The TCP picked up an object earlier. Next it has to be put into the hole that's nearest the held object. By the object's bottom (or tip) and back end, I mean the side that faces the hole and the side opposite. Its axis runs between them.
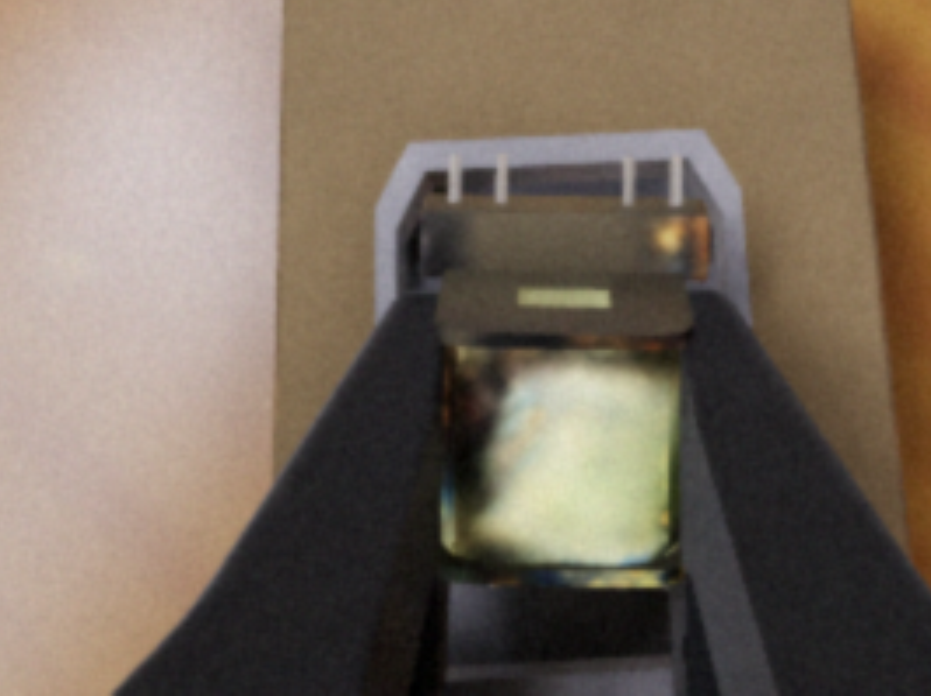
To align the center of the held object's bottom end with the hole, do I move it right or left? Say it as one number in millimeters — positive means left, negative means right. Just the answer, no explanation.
0
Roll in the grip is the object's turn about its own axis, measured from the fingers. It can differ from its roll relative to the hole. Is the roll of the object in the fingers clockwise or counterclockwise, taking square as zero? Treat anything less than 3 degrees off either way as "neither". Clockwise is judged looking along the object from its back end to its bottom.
neither
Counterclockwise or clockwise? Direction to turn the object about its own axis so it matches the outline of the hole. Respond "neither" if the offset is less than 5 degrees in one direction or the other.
neither
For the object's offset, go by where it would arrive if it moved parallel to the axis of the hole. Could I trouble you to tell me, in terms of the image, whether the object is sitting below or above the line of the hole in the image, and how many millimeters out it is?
Above, 2 mm
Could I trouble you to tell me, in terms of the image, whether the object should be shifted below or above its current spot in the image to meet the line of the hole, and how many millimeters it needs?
Below, 2 mm
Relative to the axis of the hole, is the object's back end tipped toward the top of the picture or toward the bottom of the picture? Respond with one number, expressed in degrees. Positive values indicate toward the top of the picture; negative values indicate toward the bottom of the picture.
-23
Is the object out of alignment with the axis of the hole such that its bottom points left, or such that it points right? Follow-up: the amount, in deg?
0 degrees
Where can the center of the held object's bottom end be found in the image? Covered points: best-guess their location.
(562, 359)
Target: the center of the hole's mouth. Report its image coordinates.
(567, 405)
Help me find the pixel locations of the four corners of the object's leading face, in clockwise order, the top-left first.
(426, 146), (705, 150), (697, 572), (417, 568)
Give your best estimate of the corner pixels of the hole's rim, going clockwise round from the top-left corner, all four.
(396, 171), (718, 156), (756, 664), (398, 683)
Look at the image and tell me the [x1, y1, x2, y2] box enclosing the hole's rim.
[396, 156, 756, 683]
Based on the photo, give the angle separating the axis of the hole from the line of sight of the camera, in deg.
2
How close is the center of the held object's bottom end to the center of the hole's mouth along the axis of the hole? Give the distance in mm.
Unclear when looking along the axis: about 7 to 20 mm. A side view would help.
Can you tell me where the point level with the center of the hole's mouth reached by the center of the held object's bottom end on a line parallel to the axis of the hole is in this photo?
(562, 366)
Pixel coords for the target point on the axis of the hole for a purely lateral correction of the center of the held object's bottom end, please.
(566, 401)
